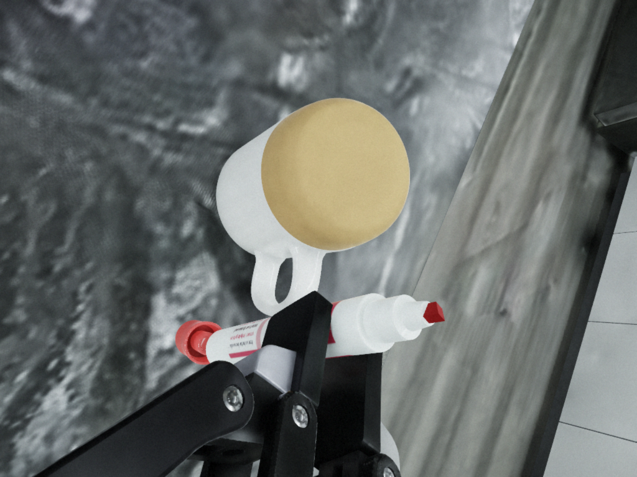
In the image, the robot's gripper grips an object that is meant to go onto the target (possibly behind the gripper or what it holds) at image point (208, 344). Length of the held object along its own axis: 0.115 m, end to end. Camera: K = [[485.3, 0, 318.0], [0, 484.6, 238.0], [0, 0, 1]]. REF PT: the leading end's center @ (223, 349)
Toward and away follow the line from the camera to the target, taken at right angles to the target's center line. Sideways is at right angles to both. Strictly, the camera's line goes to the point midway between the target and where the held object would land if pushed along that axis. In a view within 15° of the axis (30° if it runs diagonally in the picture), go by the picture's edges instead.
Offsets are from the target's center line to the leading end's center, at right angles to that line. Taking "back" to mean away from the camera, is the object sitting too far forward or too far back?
too far back

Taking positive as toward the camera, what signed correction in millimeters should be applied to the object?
+6 mm

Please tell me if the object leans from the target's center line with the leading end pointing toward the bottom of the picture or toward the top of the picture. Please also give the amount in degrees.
14° down

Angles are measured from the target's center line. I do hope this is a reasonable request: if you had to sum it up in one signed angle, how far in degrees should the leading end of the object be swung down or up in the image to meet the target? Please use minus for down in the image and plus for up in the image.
+14°

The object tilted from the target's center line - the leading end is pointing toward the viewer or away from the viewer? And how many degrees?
6° toward

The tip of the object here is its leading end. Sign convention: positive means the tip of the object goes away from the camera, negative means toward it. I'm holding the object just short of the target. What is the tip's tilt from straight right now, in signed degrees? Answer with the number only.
-6

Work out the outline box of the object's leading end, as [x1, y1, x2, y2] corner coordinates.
[205, 329, 240, 370]

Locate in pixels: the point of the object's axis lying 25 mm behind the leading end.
(254, 344)

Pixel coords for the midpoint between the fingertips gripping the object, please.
(326, 331)

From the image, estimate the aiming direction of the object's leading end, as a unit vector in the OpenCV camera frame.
[-0.63, 0.25, 0.74]

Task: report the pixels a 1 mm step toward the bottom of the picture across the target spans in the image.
2.4

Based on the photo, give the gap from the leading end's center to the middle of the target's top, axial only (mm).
4

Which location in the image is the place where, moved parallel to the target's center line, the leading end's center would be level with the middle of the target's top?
(220, 348)

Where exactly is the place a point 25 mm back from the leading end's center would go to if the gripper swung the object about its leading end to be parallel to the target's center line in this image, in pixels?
(243, 357)
